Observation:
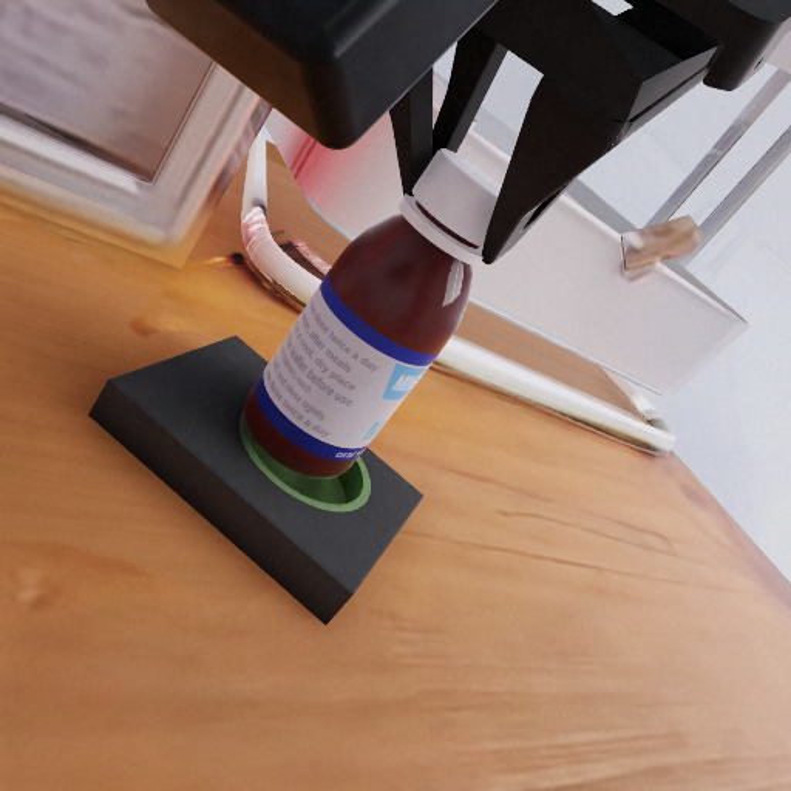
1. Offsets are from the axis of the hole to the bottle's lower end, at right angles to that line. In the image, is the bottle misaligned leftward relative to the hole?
Yes
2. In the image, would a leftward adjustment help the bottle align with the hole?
No
